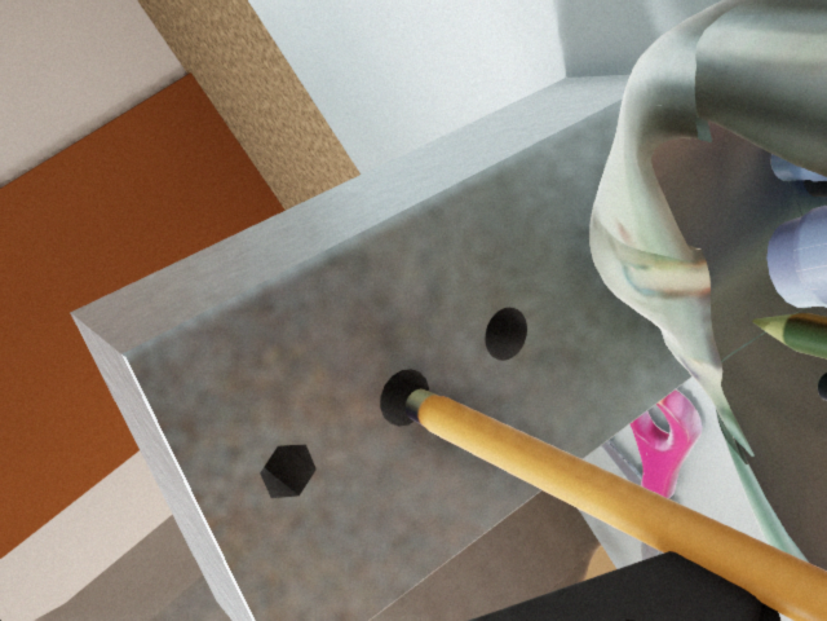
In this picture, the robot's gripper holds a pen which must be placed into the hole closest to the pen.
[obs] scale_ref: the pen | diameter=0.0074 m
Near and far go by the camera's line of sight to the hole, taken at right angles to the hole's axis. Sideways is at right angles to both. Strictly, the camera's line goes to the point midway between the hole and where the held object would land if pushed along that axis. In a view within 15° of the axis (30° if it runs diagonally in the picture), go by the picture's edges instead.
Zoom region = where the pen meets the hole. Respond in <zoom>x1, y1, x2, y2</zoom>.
<zoom>350, 320, 540, 510</zoom>
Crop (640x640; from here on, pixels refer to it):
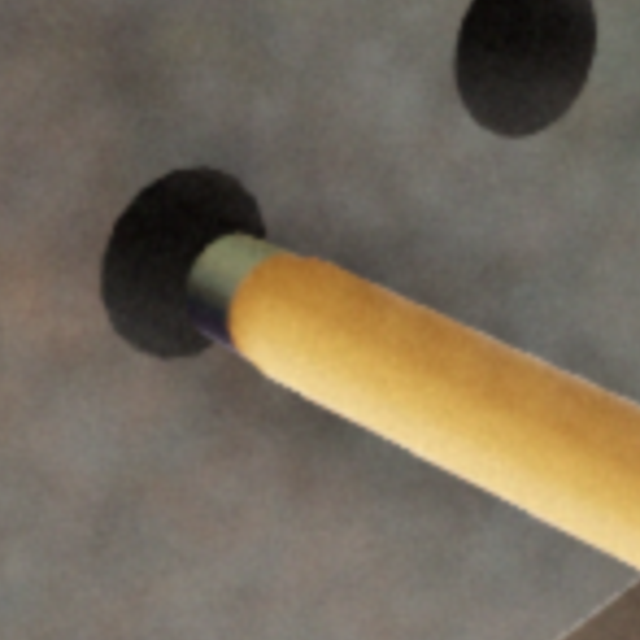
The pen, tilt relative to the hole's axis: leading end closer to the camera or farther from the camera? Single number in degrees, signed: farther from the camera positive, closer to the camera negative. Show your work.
Leading end at [217, 280]
30 mm back along its center line: [556, 444]
If it were straight, that would be at [536, 436]
The difference has a component of 22.5 px farther from the camera
At about 13.58 px/mm, that's 22.5 / 13.58 = 1.7 mm
Its rear end leans asin(1.7 / 30) = 3° that way, so its leading end points closer to the camera
=> -3
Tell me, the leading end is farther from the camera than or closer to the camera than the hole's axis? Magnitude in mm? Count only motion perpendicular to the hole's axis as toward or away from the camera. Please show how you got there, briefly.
Leading end at [217, 280], hole at [185, 263]
Gap along the axis ≈ 0.6 mm
Pushed straight in, it lands at [211, 277]
Its miss has a component of 29.8 px farther from the camera
Scale that way ≈ 13.02 px/mm
Offset = 29.8 / 13.02 = 2.3 mm
=> Farther, 2.3 mm
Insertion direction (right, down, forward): [-0.55, -0.19, 0.81]
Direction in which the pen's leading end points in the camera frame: [-0.59, -0.21, 0.78]
